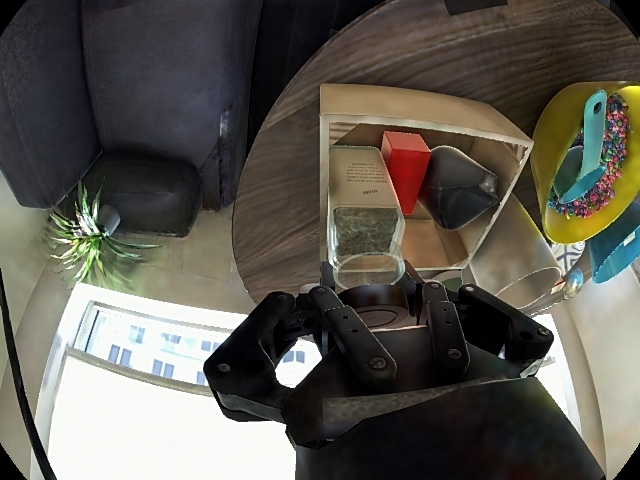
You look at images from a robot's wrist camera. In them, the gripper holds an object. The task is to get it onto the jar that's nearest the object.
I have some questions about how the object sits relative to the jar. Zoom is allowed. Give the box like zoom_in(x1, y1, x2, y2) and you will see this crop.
zoom_in(310, 230, 430, 350)
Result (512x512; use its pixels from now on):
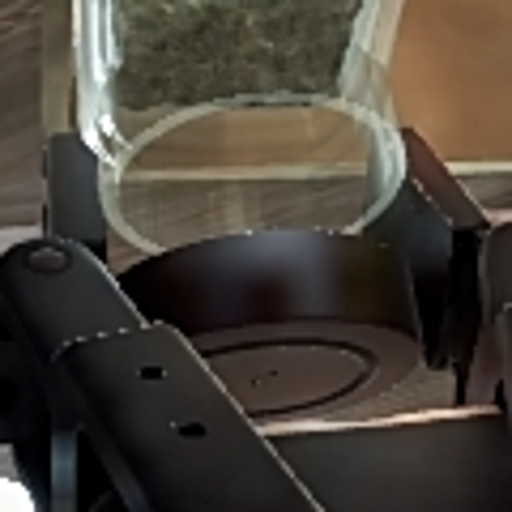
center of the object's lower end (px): (254, 299)
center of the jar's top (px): (255, 188)
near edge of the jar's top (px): (242, 93)
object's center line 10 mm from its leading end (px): (261, 366)
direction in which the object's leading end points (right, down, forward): [-0.01, -0.80, 0.60]
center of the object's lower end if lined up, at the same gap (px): (258, 209)
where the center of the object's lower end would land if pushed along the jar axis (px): (252, 280)

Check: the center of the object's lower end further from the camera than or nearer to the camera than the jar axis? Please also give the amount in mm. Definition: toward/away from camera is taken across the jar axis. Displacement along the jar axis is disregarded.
23.6 mm further

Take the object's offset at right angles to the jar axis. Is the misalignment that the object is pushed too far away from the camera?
Yes

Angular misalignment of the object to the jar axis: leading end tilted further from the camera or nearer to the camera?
nearer
